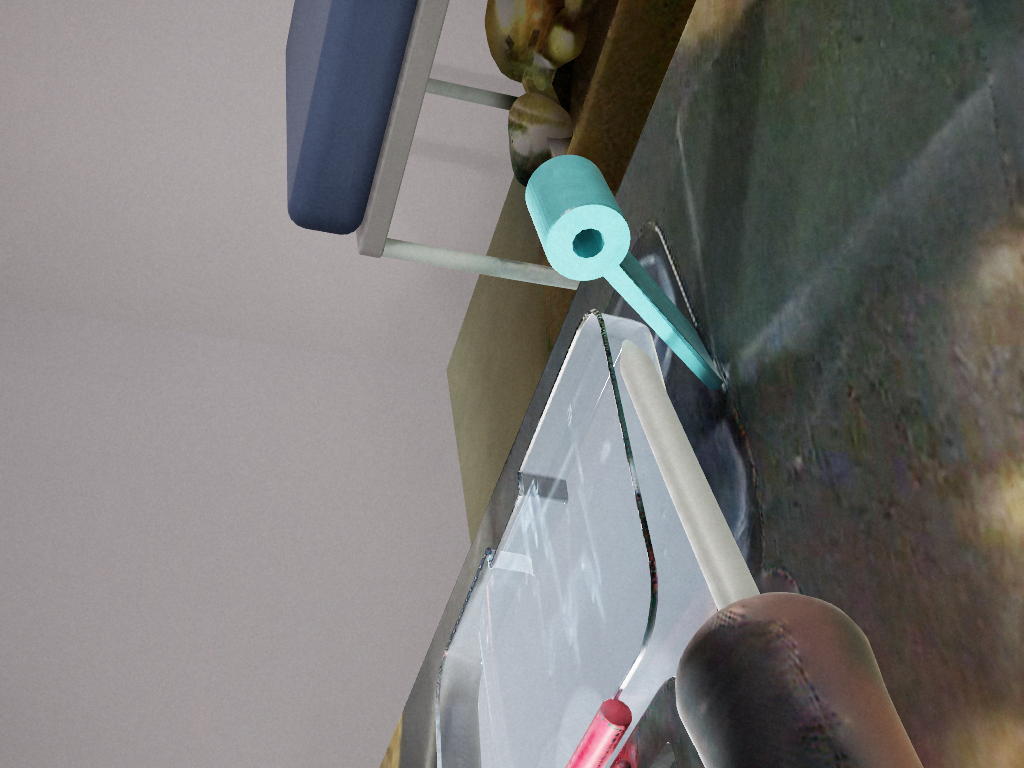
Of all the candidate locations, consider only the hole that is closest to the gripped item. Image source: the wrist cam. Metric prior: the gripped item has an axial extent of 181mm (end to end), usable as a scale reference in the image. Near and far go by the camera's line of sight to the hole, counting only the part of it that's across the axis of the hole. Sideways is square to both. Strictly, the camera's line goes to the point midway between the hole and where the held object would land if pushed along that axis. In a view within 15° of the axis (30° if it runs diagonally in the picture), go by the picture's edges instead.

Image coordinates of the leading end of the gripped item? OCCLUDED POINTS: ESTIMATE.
[626, 343]
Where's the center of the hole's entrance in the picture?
[588, 243]
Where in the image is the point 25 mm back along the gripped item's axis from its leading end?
[658, 420]
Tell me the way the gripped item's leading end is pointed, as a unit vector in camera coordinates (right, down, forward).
[-0.12, -0.51, 0.85]
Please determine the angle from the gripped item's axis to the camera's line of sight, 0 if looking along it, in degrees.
31.2 degrees
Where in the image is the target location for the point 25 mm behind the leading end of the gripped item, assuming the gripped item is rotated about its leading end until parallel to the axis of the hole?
[665, 430]
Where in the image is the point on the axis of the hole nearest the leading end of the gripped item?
[638, 354]
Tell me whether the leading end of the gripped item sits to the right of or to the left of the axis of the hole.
left
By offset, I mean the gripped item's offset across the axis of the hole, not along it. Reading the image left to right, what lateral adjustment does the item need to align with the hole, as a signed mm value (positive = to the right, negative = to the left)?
+1.1 mm
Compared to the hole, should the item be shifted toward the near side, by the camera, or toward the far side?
Toward the far side, 3.4 mm.
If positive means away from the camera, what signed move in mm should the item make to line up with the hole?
+3.4 mm
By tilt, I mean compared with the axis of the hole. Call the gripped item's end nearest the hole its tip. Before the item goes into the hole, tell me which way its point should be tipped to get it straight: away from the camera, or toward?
Toward
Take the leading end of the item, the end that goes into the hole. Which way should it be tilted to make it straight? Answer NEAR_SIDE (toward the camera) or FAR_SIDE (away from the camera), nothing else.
NEAR_SIDE
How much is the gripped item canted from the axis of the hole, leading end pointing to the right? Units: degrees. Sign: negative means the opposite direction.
0.7
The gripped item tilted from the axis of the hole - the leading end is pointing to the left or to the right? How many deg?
right, 0.7 degrees
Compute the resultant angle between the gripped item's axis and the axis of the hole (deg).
5.3 degrees
